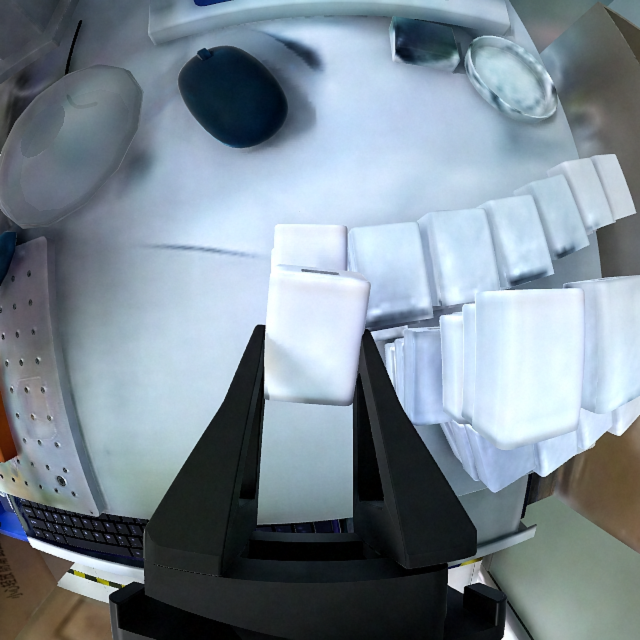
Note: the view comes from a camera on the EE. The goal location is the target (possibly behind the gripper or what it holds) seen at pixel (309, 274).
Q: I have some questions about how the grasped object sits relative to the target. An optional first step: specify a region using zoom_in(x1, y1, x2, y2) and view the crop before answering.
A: zoom_in(70, 130, 420, 480)
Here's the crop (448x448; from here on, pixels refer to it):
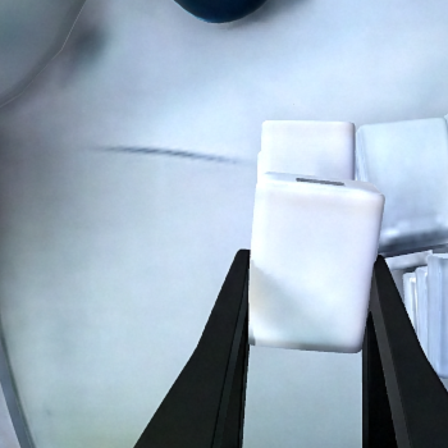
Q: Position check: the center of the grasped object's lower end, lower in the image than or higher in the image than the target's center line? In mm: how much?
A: lower, 21 mm
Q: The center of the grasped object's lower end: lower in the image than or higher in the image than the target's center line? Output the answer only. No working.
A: lower
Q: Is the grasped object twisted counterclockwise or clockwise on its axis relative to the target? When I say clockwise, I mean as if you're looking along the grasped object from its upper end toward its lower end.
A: clockwise
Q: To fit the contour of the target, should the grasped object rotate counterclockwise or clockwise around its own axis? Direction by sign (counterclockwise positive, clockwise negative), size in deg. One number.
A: +6
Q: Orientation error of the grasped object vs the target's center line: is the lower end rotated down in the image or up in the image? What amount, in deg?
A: up, 16°
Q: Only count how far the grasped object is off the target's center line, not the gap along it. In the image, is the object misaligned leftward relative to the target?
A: No
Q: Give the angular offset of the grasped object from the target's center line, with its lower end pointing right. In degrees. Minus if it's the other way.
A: -1
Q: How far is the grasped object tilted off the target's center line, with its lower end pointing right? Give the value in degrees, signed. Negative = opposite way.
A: -1
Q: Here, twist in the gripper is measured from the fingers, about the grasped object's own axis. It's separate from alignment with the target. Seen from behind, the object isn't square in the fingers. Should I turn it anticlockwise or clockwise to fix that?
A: anticlockwise
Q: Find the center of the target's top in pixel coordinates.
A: [306, 185]
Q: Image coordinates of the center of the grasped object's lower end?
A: [310, 248]
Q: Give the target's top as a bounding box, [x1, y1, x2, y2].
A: [260, 121, 352, 251]
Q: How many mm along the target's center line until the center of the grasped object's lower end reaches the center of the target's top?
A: Unclear from nearly end-on: about 9 to 24 mm. A side view would settle it.
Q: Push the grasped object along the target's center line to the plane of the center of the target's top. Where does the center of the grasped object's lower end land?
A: [310, 245]
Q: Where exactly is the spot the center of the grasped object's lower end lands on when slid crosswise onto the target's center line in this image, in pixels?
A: [306, 181]
